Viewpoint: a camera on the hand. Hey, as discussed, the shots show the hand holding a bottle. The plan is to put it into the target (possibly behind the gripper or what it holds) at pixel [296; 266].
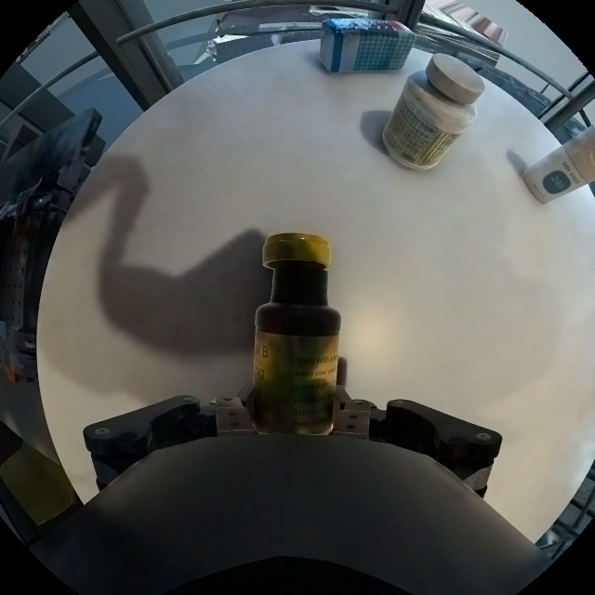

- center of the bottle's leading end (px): (301, 271)
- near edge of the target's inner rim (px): (296, 260)
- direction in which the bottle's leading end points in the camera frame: [0.06, -1.00, 0.04]
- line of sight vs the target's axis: 79 degrees
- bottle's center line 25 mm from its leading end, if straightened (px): (299, 314)
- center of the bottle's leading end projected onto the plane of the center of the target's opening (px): (301, 265)

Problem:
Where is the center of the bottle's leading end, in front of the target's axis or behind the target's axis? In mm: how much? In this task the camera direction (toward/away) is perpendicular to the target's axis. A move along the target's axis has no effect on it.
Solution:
Can't tell exactly from this view: probably between 10 mm in front and 5 mm behind. A closer look or another angle would help.

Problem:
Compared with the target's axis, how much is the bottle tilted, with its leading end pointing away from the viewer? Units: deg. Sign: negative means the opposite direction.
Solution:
-1

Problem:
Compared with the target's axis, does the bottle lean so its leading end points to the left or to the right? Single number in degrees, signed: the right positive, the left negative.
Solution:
1

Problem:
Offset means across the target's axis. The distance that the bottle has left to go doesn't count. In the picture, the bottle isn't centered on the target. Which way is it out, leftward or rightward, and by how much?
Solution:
Rightward, 3 mm
